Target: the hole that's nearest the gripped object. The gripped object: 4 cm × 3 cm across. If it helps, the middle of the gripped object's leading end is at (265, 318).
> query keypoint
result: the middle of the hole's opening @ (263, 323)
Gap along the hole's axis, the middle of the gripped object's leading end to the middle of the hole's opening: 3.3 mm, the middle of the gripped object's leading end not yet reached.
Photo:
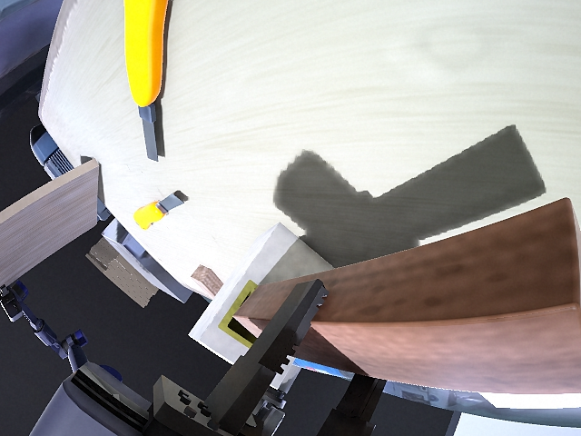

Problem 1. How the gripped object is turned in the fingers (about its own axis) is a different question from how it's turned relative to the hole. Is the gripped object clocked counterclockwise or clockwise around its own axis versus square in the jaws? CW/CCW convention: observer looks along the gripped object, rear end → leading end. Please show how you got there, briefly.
Across its leading end, its midline runs from (252, 334) to (277, 303)
Square in the fingers, that would run from (254, 335) to (275, 301)
So it's rolled about 6° clockwise
So: clockwise

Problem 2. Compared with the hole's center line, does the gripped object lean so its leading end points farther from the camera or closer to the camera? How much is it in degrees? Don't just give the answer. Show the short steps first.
Leading end at (265, 318)
50 mm back along its center line: (297, 320)
If it were straight, that would be at (298, 318)
The difference has a component of 1.1 px closer to the camera
At about 1.54 px/mm, that's 1.1 / 1.54 = 0.7 mm
Its rear end leans asin(0.7 / 50) = 1° that way, so its leading end points farther from the camera
So: 1 degree farther

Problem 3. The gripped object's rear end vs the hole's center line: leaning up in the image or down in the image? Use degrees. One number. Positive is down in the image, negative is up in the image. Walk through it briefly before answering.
Leading end at (265, 318)
50 mm back along its center line: (297, 320)
If it were straight, that would be at (298, 318)
The difference has a component of 2.2 px down in the image
At about 1.72 px/mm, that's 2.2 / 1.72 = 1.3 mm
Its rear end leans asin(1.3 / 50) = 1° that way, so its leading end points up in the image
So: +1

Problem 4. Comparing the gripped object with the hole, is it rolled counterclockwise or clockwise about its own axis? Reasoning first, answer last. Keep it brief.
Across its leading end, its midline runs from (252, 334) to (277, 303)
Matched to the hole, that would run from (254, 335) to (275, 301)
So it's rolled about 7° clockwise
So: clockwise

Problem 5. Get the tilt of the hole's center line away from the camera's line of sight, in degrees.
22

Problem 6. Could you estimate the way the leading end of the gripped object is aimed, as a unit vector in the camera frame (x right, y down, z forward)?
[-0.45, 0.28, 0.85]

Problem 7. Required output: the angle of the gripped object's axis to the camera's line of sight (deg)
22

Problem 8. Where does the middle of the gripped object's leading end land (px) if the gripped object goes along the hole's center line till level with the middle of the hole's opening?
(263, 318)

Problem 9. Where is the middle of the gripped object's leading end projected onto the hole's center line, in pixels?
(265, 324)
